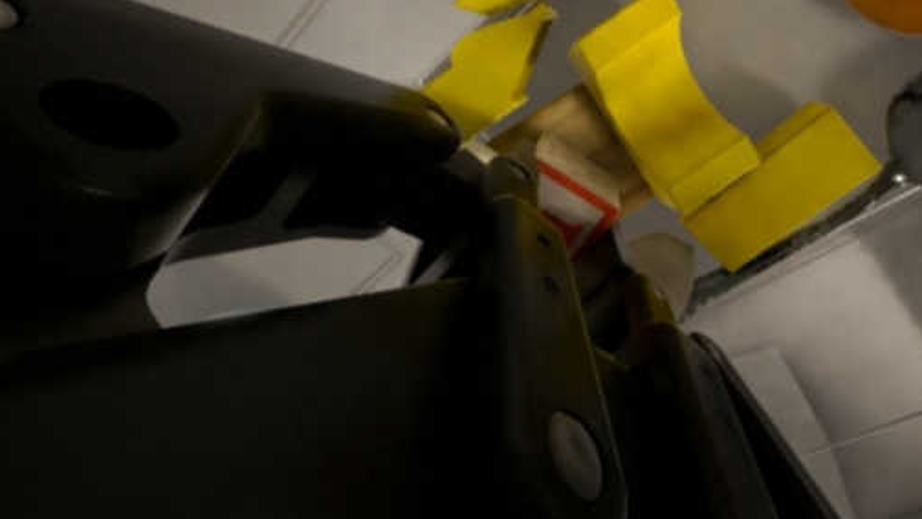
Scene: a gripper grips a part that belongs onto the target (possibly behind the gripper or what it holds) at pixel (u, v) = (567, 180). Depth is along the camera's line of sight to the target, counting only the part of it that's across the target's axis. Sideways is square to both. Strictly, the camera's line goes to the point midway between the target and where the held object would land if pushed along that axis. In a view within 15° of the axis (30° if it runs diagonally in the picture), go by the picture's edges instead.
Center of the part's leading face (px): (558, 186)
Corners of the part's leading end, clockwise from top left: (544, 130), (615, 177), (570, 237), (502, 196)
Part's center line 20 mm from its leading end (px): (553, 208)
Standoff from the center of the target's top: 3.0 mm
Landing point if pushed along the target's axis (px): (559, 184)
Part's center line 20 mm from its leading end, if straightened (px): (549, 207)
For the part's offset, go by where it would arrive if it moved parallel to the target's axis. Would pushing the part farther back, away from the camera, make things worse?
Yes
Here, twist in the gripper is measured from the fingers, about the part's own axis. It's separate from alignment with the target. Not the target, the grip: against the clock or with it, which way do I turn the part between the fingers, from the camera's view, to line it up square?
with
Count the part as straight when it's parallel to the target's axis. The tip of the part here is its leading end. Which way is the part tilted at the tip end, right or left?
Left
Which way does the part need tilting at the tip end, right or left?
Right
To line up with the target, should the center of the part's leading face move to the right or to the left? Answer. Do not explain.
Right
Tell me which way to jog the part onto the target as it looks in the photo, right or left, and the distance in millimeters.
Right, 2.3 millimeters
